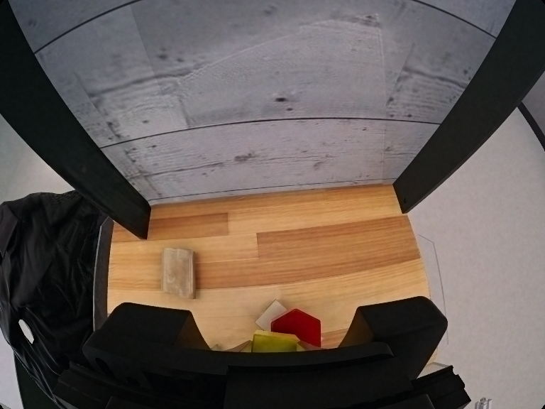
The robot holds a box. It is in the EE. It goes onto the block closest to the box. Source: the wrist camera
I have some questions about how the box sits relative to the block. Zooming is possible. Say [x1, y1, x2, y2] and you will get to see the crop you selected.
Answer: [190, 229, 370, 409]
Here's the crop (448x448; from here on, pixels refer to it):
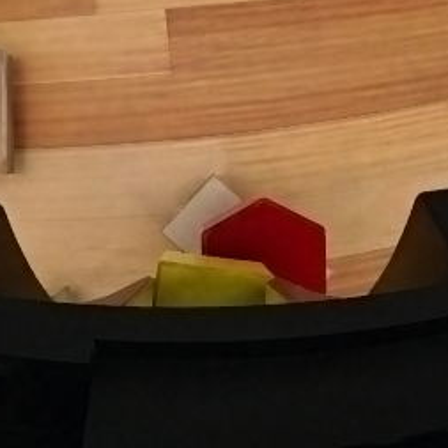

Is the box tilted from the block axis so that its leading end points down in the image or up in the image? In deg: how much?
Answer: 0 degrees

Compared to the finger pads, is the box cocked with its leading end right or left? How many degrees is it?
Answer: Hard to tell from this view: probably between 13 degrees left and 20 degrees right. A closer look or another angle would help.

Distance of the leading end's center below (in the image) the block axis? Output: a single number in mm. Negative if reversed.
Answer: 11.2

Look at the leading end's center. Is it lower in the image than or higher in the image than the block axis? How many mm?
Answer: 11.2 mm lower

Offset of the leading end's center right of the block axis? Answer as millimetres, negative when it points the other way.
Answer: -17.1

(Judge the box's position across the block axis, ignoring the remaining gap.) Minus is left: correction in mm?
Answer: 17.1 mm
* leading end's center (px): (207, 303)
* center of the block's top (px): (265, 265)
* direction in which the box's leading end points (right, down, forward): [0.00, 0.43, 0.90]
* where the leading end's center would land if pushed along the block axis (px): (207, 301)
